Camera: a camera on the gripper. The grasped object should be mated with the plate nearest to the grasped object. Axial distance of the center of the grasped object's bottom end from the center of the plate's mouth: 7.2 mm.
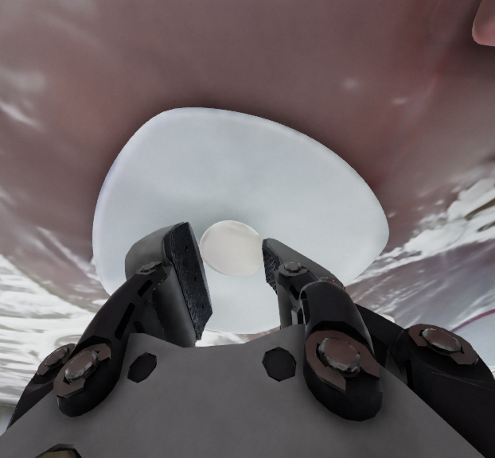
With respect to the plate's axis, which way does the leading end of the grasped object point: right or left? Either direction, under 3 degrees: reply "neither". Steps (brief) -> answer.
Leading end at [233, 248]
10 mm back along its center line: [232, 259]
If it were straight, that would be at [234, 259]
The difference has a component of 1.5 px left
At about 1.73 px/mm, that's 1.5 / 1.73 = 0.9 mm
Its tail end leans asin(0.9 / 10) = 5° that way, so its leading end points right
So: right
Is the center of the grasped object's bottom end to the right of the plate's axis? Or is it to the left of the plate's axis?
right
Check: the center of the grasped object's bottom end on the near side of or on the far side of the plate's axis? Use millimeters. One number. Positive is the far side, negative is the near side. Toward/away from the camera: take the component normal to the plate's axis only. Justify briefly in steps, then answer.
Leading end at [233, 248], plate at [229, 269]
Gap along the axis ≈ 7.2 mm
Pushed straight in, it lands at [232, 240]
Its miss has a component of 28.4 px to the near side
Scale that way ≈ 1.02 px/mm
Offset = 28.4 / 1.02 = 27.8 mm
So: -27.8
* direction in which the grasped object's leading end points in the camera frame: [0.10, -0.56, 0.82]
